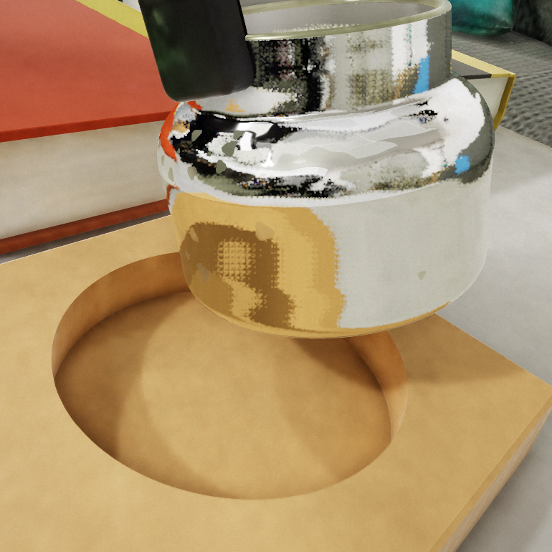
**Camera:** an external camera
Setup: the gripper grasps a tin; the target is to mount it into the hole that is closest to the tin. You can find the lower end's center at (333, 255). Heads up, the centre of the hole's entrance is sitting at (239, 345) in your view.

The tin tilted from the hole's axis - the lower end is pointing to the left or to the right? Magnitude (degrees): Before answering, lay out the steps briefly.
Lower end at (333, 255)
50 mm back along its center line: (318, 67)
If it were straight, that would be at (383, 74)
The difference has a component of 65.5 px to the left
At about 4.32 px/mm, that's 65.5 / 4.32 = 15.2 mm
Its back end leans asin(15.2 / 50) = 18° that way, so its lower end points to the right
Answer: right, 18 degrees
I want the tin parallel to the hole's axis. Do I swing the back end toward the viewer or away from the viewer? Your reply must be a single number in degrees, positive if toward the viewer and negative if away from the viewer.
1
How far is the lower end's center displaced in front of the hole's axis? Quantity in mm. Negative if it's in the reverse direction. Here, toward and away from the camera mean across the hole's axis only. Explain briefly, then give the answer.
Lower end at (333, 255), hole at (239, 345)
Gap along the axis ≈ 16.8 mm
Pushed straight in, it lands at (320, 306)
Its miss has a component of 57.3 px away from the viewer
Scale that way ≈ 2.39 px/mm
Offset = 57.3 / 2.39 = 24.0 mm
Answer: -24.0
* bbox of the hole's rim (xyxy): [52, 250, 406, 498]
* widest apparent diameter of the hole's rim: 359 px
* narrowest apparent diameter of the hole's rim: 244 px
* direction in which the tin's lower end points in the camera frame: [0.09, 0.91, 0.40]
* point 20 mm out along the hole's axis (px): (253, 278)
